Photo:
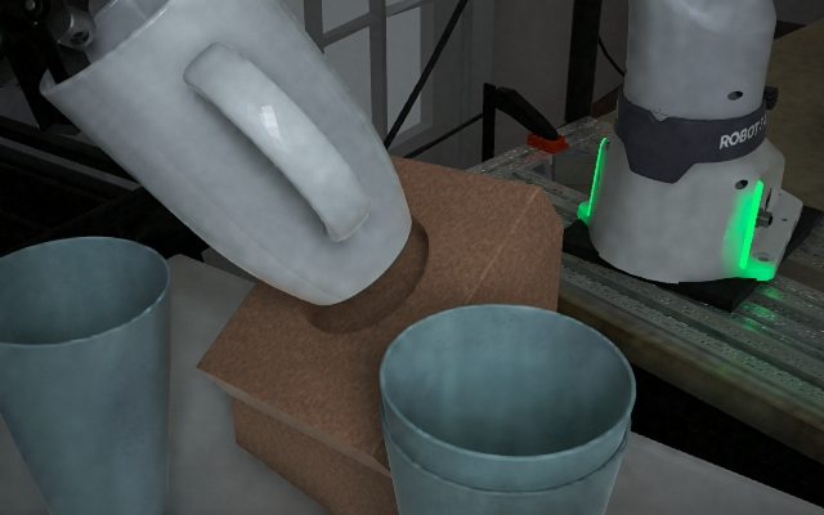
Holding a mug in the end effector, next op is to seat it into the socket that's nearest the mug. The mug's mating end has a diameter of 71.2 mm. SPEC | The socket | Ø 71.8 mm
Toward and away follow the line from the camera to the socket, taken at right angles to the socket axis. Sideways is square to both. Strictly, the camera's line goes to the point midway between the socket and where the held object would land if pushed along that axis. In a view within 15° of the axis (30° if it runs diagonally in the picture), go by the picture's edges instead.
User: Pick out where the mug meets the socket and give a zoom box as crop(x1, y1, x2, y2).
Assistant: crop(0, 0, 480, 480)
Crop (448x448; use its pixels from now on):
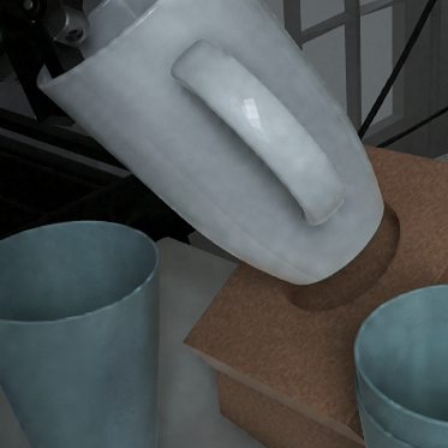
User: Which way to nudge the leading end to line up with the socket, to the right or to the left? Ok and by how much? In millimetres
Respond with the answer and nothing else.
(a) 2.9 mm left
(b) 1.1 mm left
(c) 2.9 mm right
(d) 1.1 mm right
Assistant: a
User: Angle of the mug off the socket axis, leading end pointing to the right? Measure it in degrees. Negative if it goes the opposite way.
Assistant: 1
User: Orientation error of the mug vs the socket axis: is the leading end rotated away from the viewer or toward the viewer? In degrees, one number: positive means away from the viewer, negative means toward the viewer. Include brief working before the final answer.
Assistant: Leading end at (334, 238)
50 mm back along its center line: (270, 167)
If it were straight, that would be at (279, 175)
The difference has a component of 14.4 px away from the viewer
At about 1.27 px/mm, that's 14.4 / 1.27 = 11.3 mm
Its tail end leans asin(11.3 / 50) = 13° that way, so its leading end points toward the viewer
Final answer: -13
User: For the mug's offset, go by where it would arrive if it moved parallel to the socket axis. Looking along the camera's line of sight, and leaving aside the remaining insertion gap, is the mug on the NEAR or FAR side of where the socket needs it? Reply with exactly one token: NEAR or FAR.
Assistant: NEAR
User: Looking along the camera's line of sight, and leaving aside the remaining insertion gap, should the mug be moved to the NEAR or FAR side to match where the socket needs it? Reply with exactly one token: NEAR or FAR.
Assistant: FAR
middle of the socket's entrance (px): (337, 251)
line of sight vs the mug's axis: 62°
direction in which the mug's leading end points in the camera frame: [0.57, 0.66, 0.50]
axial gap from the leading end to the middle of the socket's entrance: 17.5 mm
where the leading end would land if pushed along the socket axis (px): (351, 257)
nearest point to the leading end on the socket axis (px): (320, 231)
